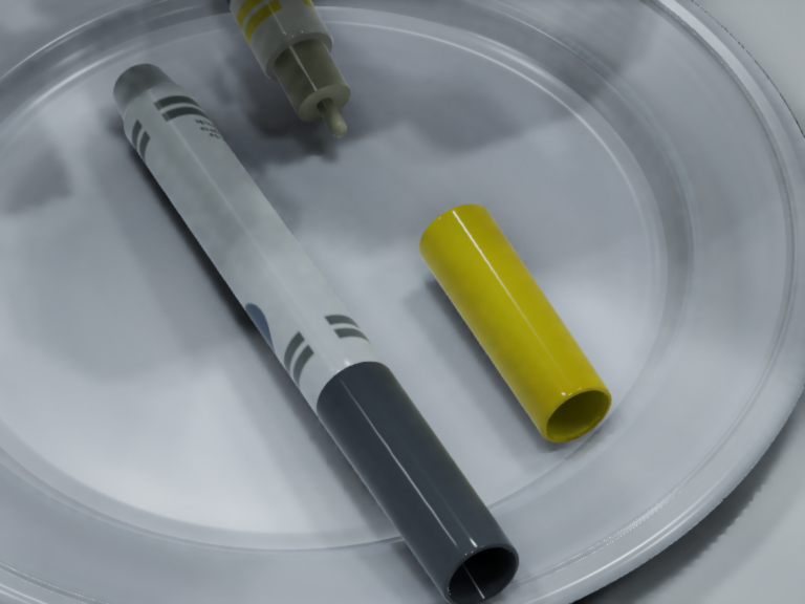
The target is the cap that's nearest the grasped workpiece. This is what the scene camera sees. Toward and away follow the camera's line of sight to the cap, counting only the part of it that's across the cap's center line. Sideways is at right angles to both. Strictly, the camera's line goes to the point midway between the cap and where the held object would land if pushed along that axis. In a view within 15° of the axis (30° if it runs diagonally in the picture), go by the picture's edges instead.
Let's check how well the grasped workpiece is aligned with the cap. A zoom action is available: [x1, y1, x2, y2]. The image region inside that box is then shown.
[210, 0, 630, 420]
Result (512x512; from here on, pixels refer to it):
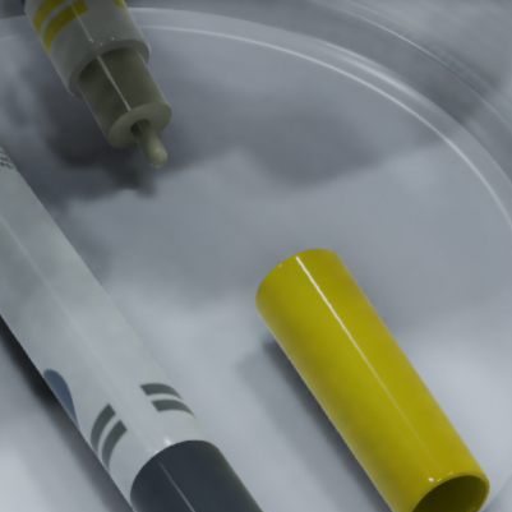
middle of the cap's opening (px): [298, 284]
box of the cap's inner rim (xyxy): [256, 249, 339, 319]
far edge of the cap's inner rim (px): [313, 307]
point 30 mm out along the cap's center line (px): [207, 149]
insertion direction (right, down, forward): [0.45, 0.69, -0.57]
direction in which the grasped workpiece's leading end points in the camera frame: [0.43, 0.79, -0.45]
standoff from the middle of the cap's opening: 35.4 mm
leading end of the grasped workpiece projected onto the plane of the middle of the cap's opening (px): [266, 323]
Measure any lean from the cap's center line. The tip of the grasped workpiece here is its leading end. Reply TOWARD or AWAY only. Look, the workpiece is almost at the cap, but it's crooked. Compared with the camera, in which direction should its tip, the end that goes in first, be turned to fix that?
TOWARD
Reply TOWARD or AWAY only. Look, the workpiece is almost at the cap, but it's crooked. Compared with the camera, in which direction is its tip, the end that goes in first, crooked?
AWAY
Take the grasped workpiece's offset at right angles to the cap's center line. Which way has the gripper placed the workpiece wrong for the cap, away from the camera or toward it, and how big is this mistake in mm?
Away from the camera, 3.5 mm.
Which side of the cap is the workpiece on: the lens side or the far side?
the far side
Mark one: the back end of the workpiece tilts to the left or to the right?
right
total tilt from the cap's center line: 9°
